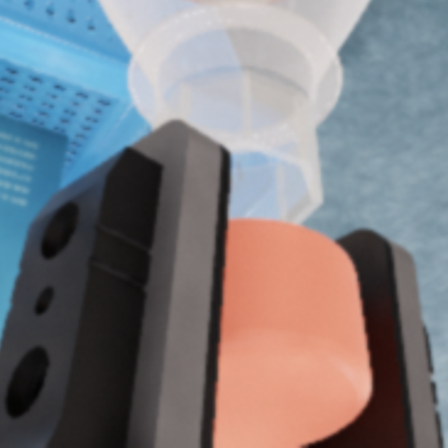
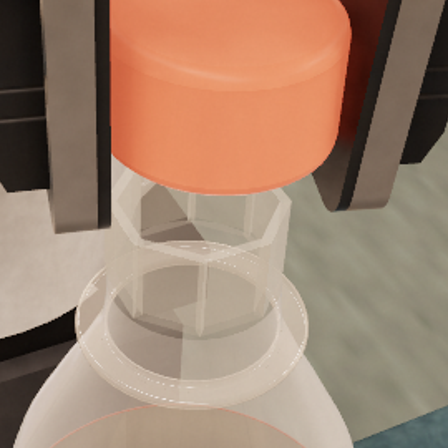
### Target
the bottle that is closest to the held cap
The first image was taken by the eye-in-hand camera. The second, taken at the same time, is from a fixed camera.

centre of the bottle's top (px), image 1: (236, 197)
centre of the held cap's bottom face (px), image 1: (241, 280)
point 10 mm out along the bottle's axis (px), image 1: (237, 262)
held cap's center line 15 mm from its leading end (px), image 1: (245, 394)
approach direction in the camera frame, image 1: [-0.05, -0.70, 0.71]
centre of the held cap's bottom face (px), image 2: (217, 129)
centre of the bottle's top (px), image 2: (199, 200)
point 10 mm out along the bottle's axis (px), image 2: (203, 137)
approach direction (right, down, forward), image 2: [-0.08, 0.75, 0.66]
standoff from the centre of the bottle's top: 11.7 mm
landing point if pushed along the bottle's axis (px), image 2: (211, 203)
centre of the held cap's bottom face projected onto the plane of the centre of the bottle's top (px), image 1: (239, 204)
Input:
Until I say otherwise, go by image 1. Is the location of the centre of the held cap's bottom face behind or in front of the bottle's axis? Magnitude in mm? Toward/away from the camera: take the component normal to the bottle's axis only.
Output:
behind, 1.6 mm
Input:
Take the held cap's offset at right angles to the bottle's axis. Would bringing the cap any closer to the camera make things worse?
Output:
No
